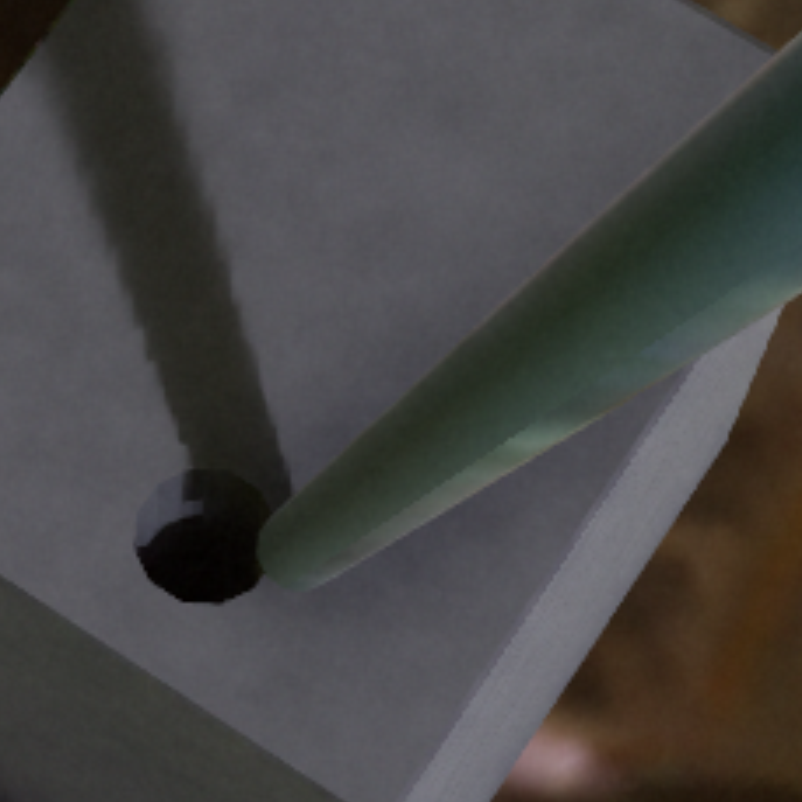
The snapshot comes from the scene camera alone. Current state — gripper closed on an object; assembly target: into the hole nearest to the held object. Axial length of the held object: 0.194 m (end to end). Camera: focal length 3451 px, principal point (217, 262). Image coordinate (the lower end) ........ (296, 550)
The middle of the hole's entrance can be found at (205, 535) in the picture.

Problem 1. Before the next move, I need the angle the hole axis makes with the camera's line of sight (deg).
18°
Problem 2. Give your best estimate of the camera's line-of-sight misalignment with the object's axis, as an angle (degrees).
23°
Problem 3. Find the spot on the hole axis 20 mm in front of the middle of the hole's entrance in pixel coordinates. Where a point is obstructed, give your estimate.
(208, 368)
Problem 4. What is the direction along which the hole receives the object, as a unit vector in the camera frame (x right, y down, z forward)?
[-0.01, 0.39, 0.92]
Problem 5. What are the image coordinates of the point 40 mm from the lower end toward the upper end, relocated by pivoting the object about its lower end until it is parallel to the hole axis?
(333, 152)
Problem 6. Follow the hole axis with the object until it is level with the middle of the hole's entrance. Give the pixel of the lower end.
(293, 575)
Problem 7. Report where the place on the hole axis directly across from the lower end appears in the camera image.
(206, 510)
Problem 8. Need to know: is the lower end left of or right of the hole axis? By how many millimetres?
Right, 3.9 mm
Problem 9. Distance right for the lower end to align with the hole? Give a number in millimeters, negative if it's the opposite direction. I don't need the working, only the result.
-3.9
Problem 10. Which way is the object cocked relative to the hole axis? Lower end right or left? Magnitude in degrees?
Left, 17°
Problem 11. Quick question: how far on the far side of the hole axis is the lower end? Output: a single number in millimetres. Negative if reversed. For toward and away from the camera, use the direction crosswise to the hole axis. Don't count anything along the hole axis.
-1.6
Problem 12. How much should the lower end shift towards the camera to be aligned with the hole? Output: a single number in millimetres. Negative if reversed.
-1.6
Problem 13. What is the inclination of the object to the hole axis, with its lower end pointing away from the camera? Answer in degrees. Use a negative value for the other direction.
3
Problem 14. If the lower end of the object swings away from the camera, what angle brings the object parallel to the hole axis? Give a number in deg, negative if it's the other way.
-3
